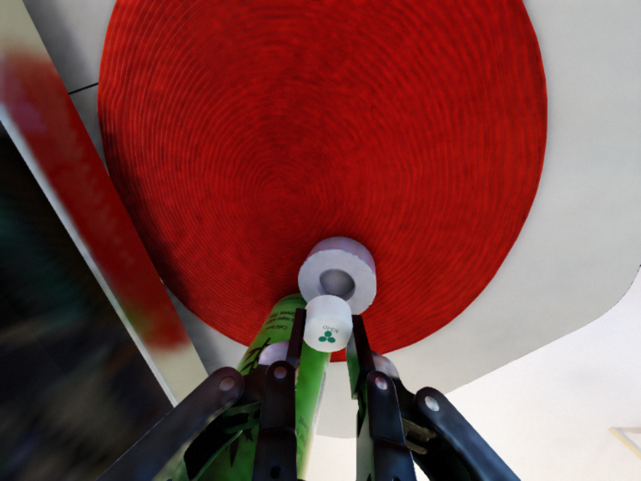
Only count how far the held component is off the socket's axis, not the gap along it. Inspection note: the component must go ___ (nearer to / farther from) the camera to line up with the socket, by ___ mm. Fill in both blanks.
Farther from, 2 mm
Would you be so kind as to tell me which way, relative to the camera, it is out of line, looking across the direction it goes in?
Toward the camera
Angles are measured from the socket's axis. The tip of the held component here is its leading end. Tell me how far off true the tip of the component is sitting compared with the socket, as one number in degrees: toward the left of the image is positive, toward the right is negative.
11°
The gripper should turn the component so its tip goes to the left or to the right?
So the tip goes to the right.
